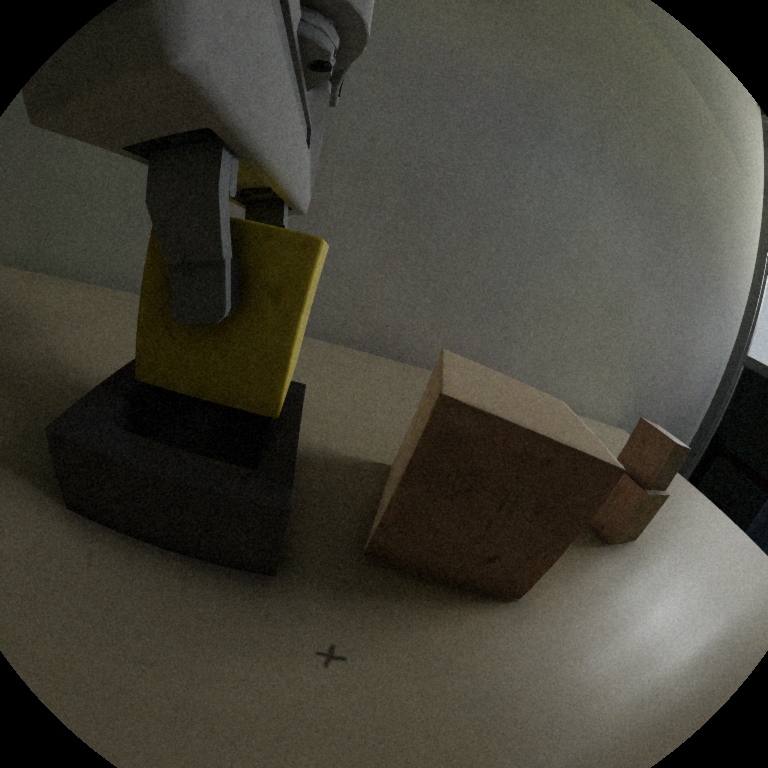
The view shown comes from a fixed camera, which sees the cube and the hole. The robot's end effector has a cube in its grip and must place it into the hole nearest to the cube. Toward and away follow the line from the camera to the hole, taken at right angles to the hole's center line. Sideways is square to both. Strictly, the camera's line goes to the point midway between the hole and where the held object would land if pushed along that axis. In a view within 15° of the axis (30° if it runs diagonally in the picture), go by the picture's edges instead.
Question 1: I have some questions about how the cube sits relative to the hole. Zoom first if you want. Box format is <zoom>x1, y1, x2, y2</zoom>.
<zoom>10, 190, 370, 550</zoom>
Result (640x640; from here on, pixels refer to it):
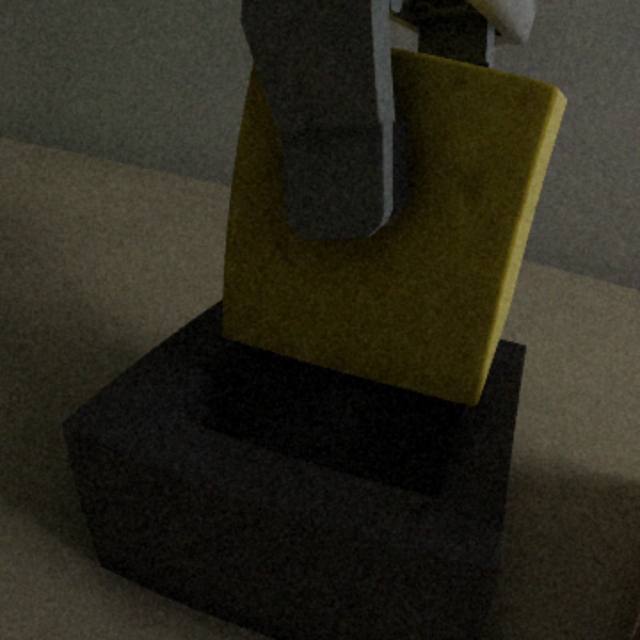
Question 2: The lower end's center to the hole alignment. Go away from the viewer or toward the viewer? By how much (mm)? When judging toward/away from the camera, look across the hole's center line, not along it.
Toward, 14.9 mm
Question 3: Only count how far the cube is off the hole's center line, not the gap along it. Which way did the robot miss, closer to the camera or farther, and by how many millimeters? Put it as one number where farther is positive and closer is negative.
+14.9 mm
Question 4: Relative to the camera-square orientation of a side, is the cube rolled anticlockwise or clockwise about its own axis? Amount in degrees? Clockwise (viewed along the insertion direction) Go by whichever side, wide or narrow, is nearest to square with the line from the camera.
Clockwise, 15°
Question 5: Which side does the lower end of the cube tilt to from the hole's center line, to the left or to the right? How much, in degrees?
Right, 1°
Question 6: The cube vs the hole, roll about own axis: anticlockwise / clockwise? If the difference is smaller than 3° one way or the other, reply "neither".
neither
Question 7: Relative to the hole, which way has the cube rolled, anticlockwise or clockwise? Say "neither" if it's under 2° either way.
neither
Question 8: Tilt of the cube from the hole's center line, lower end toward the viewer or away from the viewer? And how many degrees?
Toward, 1°
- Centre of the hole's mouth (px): (337, 381)
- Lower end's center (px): (382, 322)
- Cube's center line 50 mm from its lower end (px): (422, 119)
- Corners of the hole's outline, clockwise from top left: (157, 409), (278, 304), (478, 359), (438, 497)
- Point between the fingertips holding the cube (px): (409, 204)
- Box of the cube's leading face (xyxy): [220, 264, 509, 409]
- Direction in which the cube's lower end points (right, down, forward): [-0.31, 0.89, 0.33]
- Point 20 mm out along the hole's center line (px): (346, 300)
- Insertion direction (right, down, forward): [-0.33, 0.88, 0.33]
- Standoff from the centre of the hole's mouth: 9.5 mm
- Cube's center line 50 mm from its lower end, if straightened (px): (426, 120)
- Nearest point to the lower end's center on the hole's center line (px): (340, 344)
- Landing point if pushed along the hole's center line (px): (377, 356)
